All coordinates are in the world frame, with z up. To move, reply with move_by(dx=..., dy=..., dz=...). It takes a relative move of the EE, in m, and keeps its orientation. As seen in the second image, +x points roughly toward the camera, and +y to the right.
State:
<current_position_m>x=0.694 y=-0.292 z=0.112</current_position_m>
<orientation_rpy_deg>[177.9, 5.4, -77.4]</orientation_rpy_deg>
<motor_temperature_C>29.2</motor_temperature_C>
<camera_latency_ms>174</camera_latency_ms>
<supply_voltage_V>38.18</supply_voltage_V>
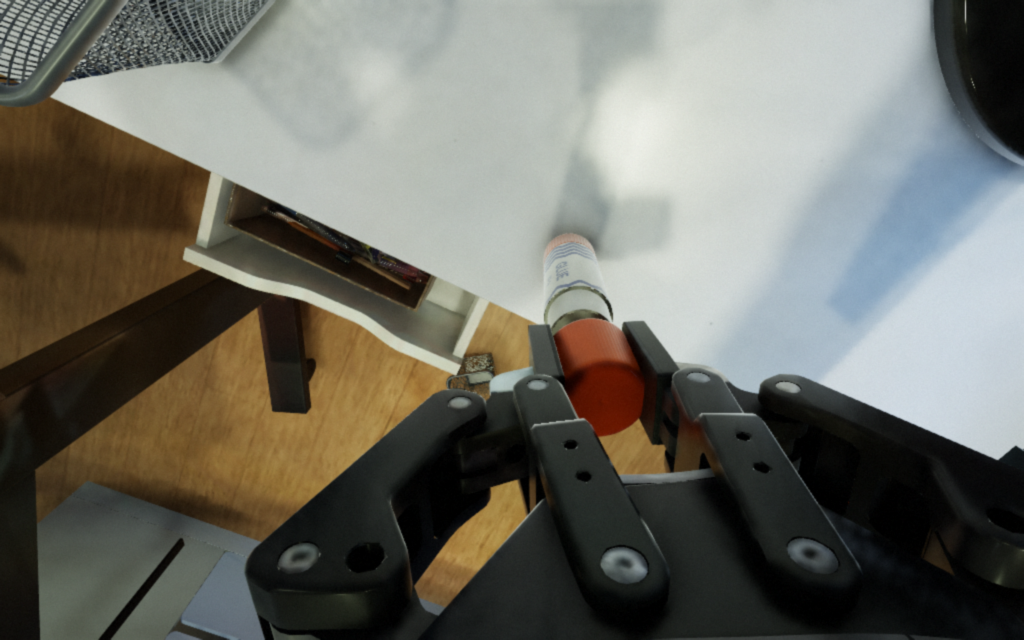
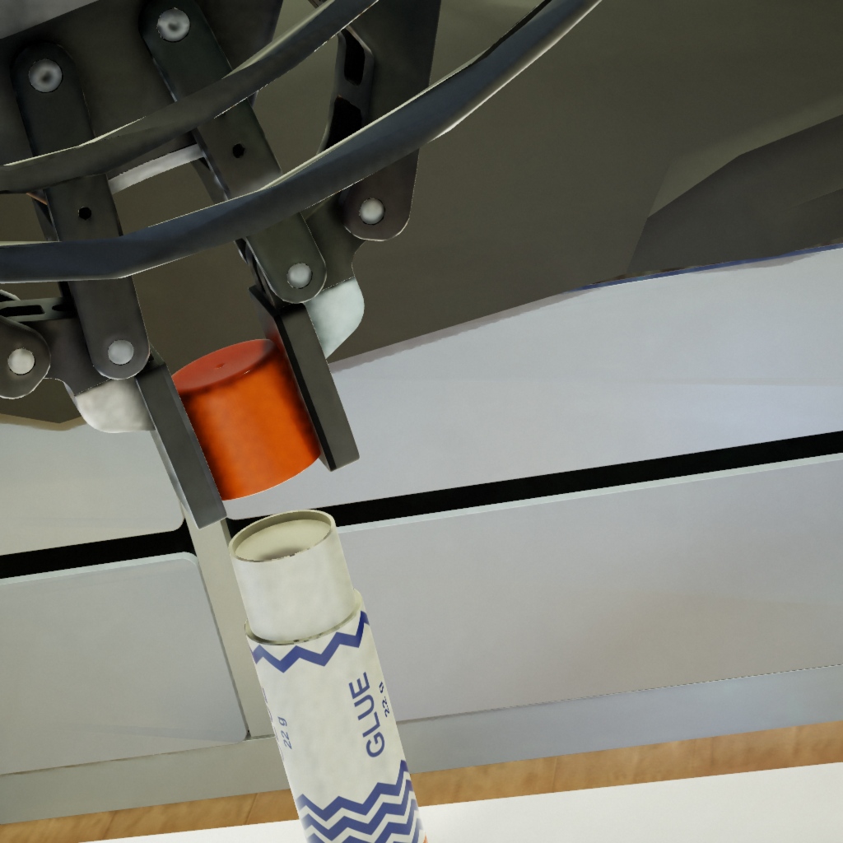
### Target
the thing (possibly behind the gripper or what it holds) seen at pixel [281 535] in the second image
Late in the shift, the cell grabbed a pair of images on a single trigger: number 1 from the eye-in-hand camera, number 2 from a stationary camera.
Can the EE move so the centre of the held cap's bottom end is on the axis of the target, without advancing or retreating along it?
move_by(dx=-0.003, dy=0.000, dz=0.000)
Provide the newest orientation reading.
[177.9, 5.4, -77.4]
